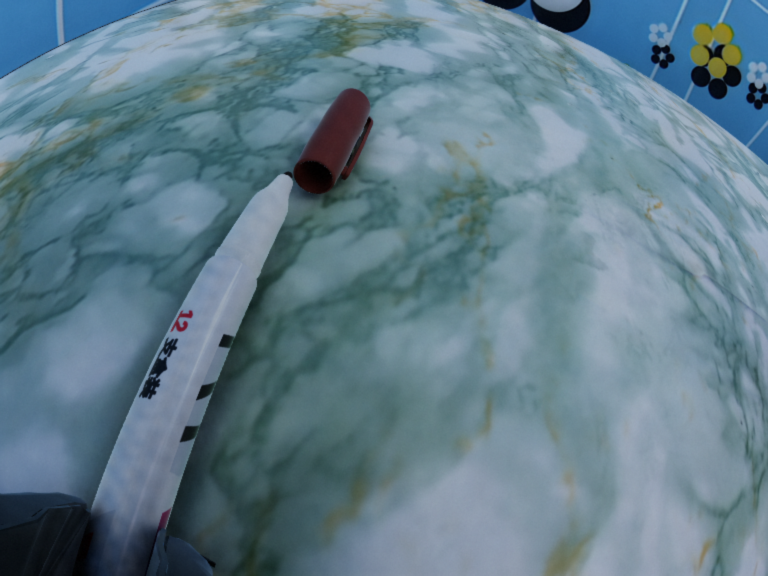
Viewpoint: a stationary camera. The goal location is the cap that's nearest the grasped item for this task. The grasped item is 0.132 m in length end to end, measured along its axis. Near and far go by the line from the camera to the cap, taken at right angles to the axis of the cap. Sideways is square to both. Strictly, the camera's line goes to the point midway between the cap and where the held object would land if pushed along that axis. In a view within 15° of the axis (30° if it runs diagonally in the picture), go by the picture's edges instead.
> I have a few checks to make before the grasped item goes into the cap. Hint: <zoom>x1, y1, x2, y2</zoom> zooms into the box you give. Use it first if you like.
<zoom>220, 120, 380, 280</zoom>
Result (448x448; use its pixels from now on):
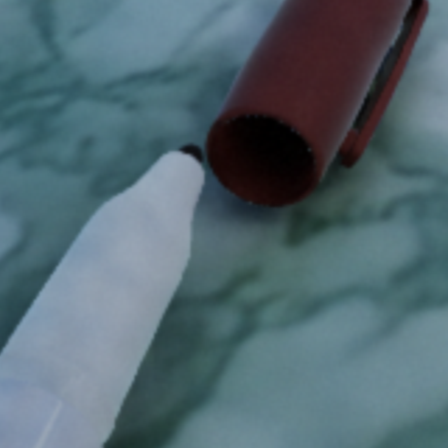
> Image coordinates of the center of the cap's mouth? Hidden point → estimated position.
[262, 160]
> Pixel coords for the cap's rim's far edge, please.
[241, 195]
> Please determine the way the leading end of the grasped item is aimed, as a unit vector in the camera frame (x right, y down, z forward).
[0.15, -0.75, 0.65]
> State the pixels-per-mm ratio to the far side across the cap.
8.8
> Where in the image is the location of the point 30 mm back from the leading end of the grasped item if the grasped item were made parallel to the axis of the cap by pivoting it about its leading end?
[44, 419]
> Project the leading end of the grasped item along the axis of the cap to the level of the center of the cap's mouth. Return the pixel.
[208, 128]
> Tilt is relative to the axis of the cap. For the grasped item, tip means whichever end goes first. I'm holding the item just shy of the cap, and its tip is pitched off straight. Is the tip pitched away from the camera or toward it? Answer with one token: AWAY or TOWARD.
AWAY
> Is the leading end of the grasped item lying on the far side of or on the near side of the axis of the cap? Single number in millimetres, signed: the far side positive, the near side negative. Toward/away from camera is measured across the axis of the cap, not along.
0
